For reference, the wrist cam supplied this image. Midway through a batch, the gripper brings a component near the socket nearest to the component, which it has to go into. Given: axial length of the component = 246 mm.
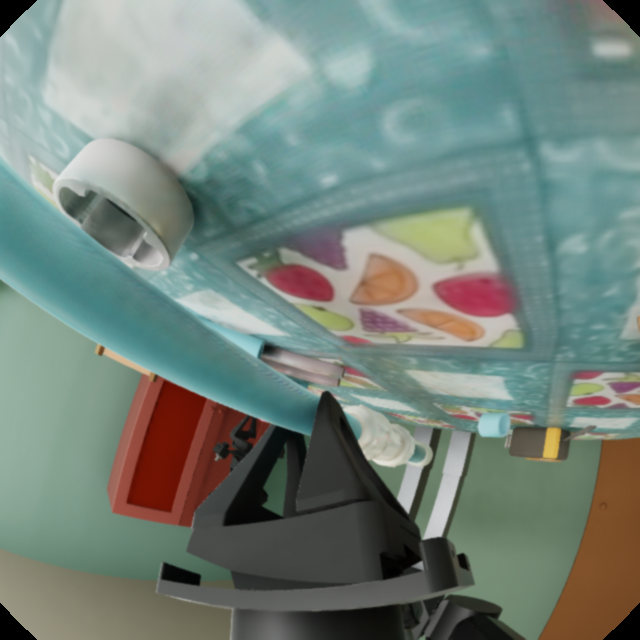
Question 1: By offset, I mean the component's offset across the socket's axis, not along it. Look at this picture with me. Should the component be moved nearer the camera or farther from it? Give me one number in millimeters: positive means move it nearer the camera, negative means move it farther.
-4.2 mm

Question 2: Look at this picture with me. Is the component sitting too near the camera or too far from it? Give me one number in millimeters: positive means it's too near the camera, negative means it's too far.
+4.2 mm

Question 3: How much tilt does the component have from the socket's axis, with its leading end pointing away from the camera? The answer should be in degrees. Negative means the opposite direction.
7

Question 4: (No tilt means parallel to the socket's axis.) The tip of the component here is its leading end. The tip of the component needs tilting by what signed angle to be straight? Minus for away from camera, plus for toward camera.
+7°

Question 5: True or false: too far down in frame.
True

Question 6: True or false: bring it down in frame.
False

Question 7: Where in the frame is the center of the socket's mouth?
(350, 428)

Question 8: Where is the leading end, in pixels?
(347, 430)

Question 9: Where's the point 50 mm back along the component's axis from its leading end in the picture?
(312, 415)

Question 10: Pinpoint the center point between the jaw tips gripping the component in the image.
(310, 406)

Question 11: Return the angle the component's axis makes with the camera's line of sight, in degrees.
24°

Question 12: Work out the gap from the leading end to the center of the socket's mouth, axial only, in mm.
8.3 mm

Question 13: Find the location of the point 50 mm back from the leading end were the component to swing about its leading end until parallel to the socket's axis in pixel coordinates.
(303, 411)

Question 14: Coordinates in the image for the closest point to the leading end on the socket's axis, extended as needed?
(344, 425)

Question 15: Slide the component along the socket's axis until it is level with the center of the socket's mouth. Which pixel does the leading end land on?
(353, 433)
